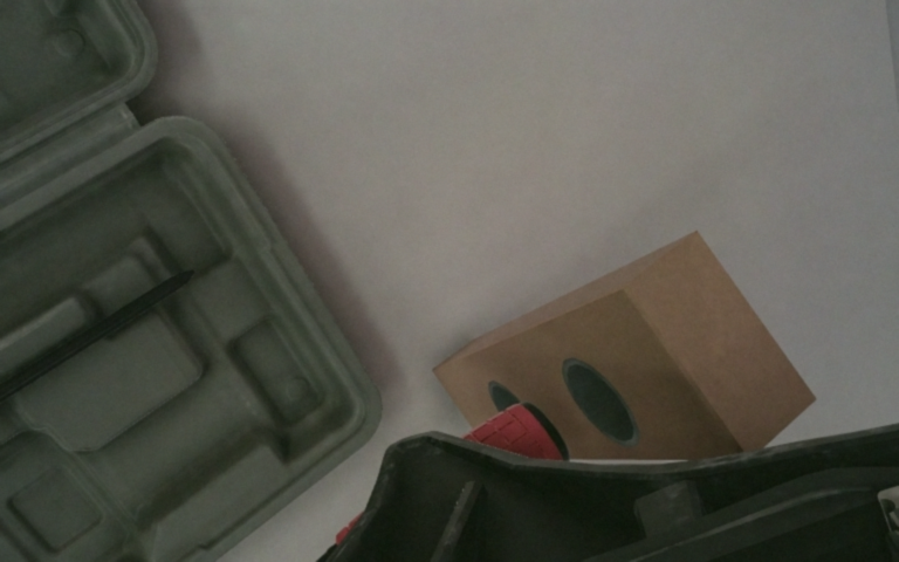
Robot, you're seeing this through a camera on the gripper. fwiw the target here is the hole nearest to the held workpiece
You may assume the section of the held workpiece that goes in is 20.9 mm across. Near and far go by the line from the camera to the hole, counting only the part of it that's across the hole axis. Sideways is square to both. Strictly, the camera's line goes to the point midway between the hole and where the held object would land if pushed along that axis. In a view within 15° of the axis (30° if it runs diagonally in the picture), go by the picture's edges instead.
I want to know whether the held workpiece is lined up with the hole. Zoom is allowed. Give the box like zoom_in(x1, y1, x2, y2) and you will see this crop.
zoom_in(500, 330, 660, 490)
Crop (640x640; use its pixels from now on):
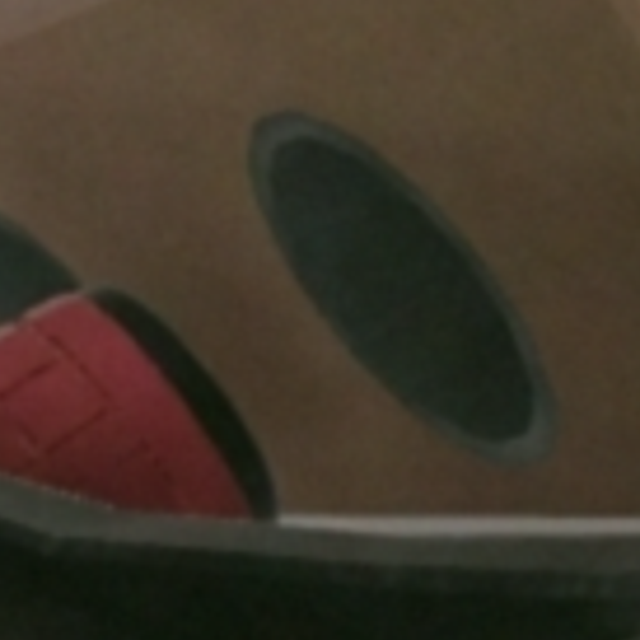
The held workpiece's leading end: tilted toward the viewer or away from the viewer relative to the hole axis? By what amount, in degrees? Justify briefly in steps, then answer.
Leading end at [207, 388]
10 mm back along its center line: [74, 486]
If it were straight, that would be at [81, 489]
The difference has a component of 5.4 px away from the viewer
At about 4.55 px/mm, that's 5.4 / 4.55 = 1.2 mm
Its rear end leans asin(1.2 / 10) = 7° that way, so its leading end points toward the viewer
Final answer: 7° toward
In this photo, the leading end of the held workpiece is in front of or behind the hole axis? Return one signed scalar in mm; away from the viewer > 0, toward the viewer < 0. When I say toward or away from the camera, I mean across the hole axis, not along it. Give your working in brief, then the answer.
Leading end at [207, 388], hole at [397, 289]
Gap along the axis ≈ 12.3 mm
Pushed straight in, it lands at [357, 267]
Its miss has a component of 16.8 px away from the viewer
Scale that way ≈ 6.11 px/mm
Offset = 16.8 / 6.11 = 2.7 mm
Final answer: 2.7
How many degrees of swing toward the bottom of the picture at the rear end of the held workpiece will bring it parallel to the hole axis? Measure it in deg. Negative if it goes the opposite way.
2
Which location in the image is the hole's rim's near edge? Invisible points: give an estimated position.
[454, 244]
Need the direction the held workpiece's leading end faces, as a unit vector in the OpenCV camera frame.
[0.81, -0.55, 0.20]
